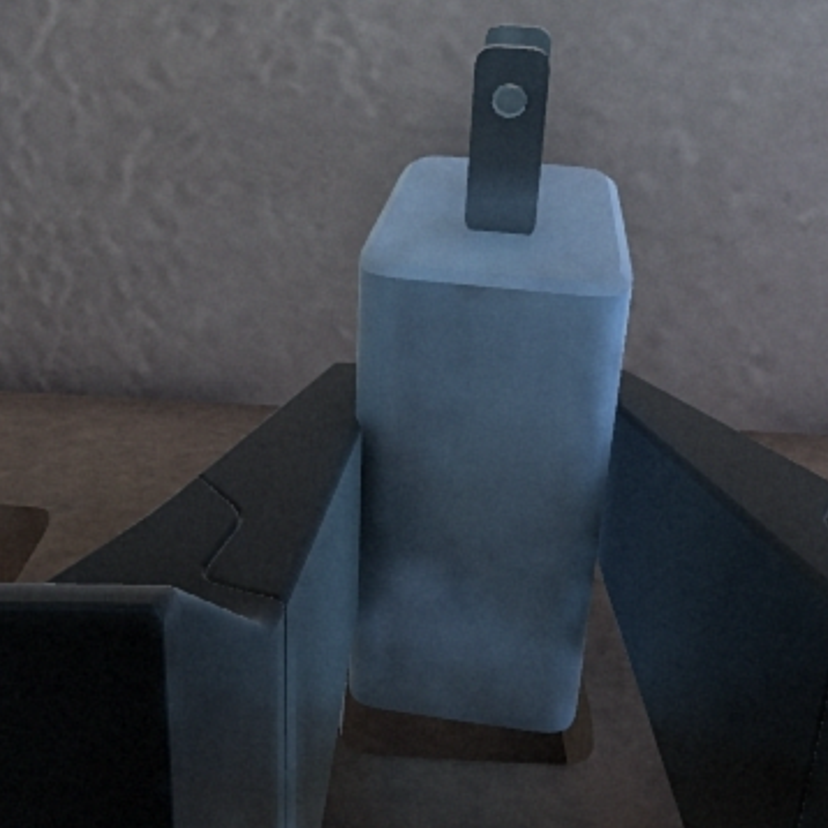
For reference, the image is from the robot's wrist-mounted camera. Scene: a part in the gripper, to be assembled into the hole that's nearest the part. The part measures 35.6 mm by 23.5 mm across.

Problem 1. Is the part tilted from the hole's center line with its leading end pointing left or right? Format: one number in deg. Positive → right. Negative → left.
0
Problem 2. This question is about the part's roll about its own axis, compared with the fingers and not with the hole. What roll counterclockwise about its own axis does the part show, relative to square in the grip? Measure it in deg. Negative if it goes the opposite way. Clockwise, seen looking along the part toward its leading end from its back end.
-10
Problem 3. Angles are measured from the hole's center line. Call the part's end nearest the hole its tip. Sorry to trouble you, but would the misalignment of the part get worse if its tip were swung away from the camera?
Yes
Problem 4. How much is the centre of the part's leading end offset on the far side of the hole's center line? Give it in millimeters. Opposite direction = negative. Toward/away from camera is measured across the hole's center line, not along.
1.5
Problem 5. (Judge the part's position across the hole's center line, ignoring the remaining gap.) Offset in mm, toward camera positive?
-1.5 mm
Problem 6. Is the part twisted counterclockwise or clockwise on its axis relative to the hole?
clockwise
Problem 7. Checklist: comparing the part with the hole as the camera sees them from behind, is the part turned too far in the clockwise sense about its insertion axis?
Yes
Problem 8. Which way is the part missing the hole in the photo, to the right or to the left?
It's missing it to the right.
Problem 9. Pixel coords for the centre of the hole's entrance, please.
[460, 625]
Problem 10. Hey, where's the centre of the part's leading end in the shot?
[472, 601]
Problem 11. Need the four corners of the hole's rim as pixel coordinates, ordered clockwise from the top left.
[356, 523], [551, 533], [603, 767], [333, 753]
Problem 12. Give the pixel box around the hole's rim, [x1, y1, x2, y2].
[333, 523, 603, 767]
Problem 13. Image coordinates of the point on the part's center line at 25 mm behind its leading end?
[487, 411]
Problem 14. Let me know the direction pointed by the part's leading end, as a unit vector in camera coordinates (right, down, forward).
[-0.04, 0.94, 0.35]
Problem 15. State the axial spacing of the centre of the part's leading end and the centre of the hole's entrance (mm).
2.2
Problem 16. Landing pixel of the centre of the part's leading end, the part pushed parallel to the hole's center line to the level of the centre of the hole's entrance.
[470, 617]
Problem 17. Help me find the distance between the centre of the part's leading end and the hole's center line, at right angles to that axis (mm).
1.9
